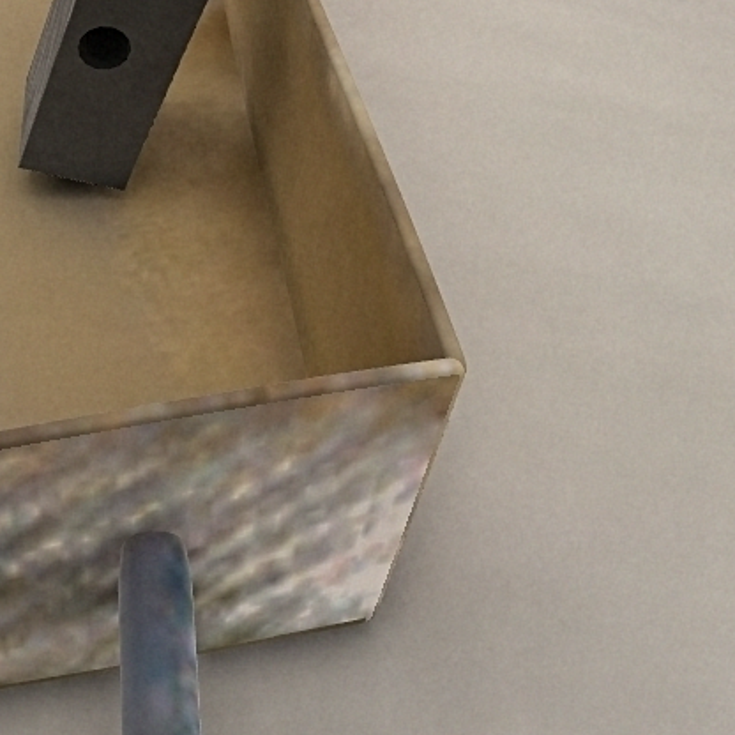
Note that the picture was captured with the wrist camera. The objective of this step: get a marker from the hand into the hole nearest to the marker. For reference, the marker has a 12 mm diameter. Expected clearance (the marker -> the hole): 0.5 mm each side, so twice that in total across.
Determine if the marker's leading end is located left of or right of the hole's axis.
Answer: Right
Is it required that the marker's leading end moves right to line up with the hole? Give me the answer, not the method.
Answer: No
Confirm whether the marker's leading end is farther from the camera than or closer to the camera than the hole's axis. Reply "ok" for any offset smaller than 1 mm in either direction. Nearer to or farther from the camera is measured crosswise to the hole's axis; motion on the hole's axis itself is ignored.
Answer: Farther
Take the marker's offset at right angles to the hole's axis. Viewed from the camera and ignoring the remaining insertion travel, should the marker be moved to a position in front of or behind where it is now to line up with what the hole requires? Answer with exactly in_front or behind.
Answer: in_front
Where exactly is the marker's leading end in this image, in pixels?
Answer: (153, 543)
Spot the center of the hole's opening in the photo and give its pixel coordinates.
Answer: (104, 48)
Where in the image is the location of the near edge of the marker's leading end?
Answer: (153, 525)
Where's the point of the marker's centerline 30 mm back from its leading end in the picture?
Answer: (160, 710)
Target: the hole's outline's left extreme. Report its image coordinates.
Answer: (77, 49)
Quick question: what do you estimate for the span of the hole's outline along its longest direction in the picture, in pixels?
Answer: 53 px
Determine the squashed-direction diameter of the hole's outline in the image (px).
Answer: 42 px
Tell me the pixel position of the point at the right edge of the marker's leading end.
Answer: (186, 542)
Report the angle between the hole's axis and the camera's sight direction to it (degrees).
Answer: 33°
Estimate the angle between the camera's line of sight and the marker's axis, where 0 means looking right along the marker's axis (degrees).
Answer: 57°
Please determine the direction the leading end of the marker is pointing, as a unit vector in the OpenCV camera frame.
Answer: [-0.06, -0.86, 0.51]
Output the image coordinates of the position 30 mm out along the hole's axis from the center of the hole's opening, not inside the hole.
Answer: (103, 118)
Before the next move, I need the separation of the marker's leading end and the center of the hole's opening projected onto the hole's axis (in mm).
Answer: 140 mm
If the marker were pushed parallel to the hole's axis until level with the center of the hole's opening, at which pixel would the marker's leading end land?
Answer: (136, 61)
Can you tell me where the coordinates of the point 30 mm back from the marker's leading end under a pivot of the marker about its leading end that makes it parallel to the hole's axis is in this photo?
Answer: (160, 710)
